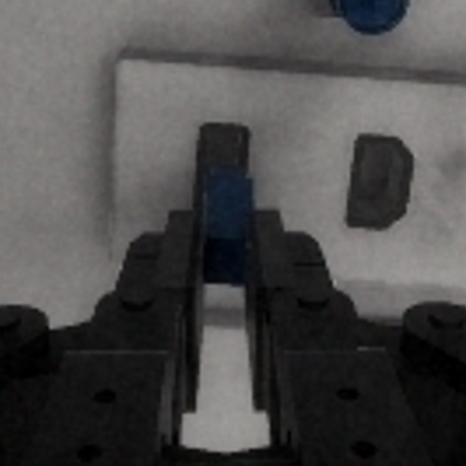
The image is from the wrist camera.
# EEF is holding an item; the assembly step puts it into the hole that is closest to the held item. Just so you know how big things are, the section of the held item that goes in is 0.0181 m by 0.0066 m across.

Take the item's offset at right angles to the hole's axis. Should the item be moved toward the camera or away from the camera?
toward the camera
